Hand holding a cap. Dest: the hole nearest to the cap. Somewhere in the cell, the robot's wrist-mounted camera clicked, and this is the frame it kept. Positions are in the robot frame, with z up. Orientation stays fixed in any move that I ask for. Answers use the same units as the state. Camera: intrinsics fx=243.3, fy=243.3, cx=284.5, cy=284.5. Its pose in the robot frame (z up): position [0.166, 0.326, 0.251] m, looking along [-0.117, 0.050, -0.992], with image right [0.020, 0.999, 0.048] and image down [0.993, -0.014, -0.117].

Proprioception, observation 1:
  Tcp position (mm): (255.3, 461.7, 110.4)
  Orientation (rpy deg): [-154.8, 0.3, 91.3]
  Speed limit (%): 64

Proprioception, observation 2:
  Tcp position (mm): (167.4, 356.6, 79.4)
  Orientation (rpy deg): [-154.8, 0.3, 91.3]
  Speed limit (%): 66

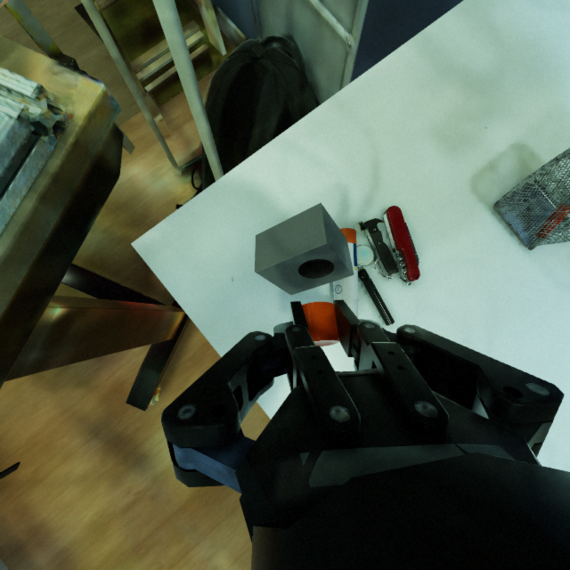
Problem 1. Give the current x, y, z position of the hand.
(167.4, 356.6, 79.4)
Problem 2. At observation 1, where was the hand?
(255.3, 461.7, 110.4)
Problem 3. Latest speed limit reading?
66%
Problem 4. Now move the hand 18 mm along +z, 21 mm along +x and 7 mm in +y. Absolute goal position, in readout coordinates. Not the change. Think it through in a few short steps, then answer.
Now at (167.4, 356.6, 79.4)
Move by (21.0, 7.0, 18.0)
x: 167.4 + 21.0 = 188.4
y: 356.6 + 7.0 = 363.6
z: 79.4 + 18.0 = 97.4
Answer: (188.4, 363.6, 97.4)
